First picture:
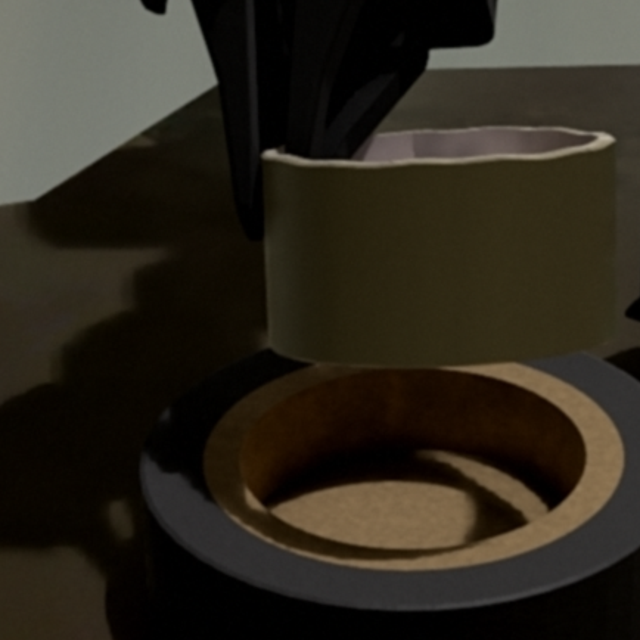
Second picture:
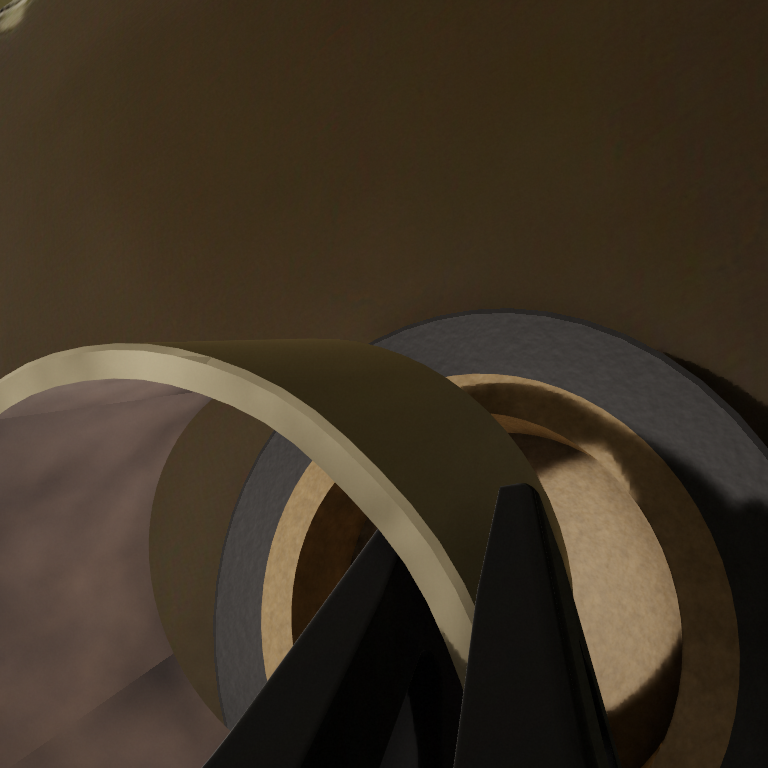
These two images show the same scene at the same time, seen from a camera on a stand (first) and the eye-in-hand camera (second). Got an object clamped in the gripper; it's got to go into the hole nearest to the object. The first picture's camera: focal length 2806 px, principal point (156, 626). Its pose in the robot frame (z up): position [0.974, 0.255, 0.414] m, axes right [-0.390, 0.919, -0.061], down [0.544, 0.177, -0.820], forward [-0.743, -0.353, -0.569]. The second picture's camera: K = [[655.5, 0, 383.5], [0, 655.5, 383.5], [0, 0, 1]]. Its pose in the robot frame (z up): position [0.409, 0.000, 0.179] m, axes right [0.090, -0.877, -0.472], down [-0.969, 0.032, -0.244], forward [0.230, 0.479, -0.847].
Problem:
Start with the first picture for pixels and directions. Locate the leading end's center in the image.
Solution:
(442, 339)
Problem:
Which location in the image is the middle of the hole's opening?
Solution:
(411, 453)
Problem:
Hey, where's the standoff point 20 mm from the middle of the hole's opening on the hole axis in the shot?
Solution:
(411, 385)
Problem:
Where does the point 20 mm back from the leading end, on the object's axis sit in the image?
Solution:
(440, 257)
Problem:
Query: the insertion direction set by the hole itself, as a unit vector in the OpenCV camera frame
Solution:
[0.06, 0.82, 0.57]
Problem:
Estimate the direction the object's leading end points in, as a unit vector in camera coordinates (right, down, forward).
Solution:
[0.05, 0.97, 0.25]
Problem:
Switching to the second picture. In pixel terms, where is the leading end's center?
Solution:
(325, 579)
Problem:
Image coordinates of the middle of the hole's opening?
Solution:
(458, 612)
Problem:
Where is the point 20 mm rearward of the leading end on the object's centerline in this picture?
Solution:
(265, 626)
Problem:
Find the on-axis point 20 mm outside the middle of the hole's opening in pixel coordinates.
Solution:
(418, 617)
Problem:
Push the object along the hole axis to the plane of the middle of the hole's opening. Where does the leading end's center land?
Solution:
(418, 577)
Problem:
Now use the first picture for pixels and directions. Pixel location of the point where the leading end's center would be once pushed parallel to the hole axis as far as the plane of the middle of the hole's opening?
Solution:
(442, 472)
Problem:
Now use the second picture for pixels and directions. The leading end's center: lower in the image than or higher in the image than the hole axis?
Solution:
Higher
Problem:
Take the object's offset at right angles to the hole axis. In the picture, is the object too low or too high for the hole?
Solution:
It's too high in the picture.
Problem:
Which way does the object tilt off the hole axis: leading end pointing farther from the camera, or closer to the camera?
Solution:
Farther
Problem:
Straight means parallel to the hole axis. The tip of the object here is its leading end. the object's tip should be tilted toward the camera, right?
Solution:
yes
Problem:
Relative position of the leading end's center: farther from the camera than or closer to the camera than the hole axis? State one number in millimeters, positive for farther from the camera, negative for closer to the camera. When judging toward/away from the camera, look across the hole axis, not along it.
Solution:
+9.0
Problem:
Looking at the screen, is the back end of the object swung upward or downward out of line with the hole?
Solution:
downward
